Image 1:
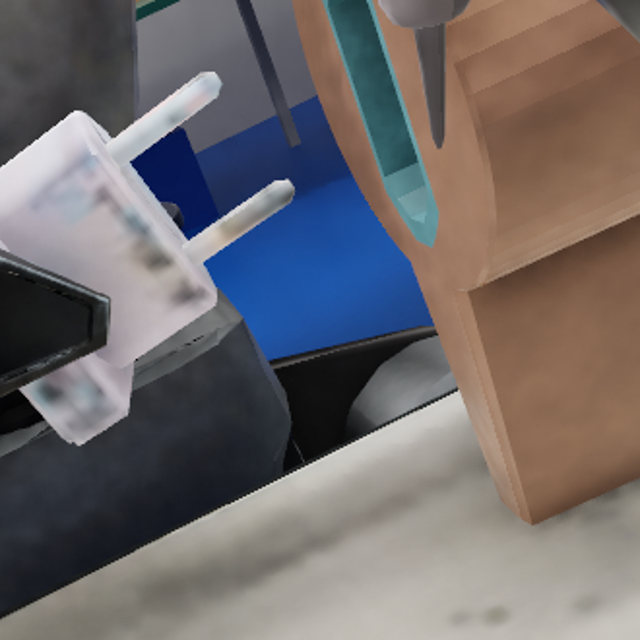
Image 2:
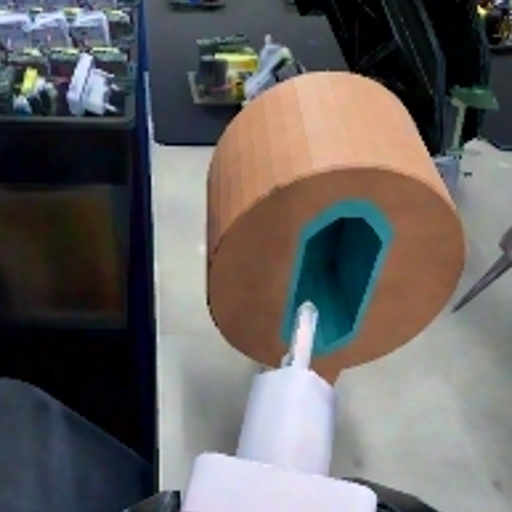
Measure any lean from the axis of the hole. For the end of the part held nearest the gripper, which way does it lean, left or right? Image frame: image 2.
left
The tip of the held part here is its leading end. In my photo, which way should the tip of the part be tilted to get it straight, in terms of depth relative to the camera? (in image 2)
Away from the camera
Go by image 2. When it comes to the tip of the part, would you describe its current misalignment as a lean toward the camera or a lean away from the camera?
Toward
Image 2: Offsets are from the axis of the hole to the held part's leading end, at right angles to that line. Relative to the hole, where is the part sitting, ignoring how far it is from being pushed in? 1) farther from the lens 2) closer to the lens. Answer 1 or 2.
2
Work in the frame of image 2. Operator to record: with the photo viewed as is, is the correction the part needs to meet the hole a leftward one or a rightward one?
Rightward
